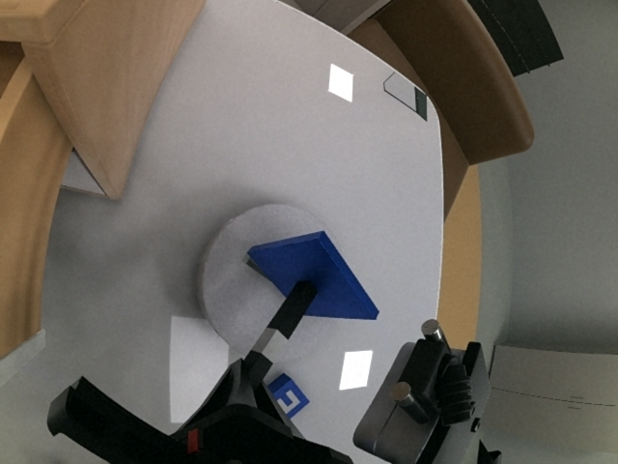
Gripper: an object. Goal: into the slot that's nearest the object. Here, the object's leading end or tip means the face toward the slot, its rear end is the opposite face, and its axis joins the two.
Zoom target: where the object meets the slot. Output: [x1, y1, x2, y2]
[160, 160, 370, 370]
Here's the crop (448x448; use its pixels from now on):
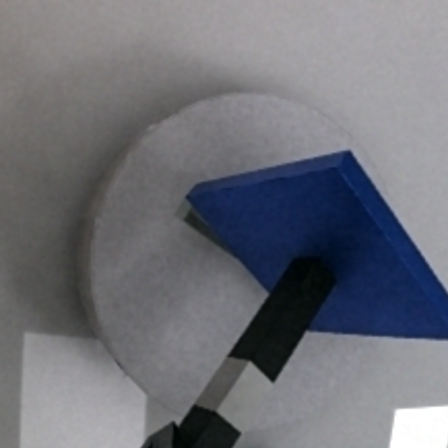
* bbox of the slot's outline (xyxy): [183, 200, 337, 320]
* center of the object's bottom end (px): (252, 262)
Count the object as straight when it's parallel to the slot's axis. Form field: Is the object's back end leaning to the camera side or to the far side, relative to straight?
The back end leans 12° to the far side.
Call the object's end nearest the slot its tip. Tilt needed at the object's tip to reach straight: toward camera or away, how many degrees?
Away, 12°
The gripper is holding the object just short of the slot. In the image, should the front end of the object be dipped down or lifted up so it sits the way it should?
up
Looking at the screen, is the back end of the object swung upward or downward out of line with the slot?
upward
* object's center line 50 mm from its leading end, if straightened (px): (320, 273)
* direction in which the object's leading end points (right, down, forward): [-0.69, 0.16, 0.70]
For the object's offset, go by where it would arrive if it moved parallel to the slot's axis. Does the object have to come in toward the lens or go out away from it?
out
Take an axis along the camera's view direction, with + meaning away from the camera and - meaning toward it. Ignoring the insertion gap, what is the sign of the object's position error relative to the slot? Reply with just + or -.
-
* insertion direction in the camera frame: [-0.52, 0.09, 0.85]
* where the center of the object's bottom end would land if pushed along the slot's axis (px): (244, 261)
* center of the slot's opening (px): (264, 264)
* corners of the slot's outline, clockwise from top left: (195, 200), (337, 302), (327, 320), (183, 220)
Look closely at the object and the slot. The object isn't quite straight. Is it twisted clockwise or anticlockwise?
clockwise
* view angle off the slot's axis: 26°
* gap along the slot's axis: 6.9 mm
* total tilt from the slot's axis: 14°
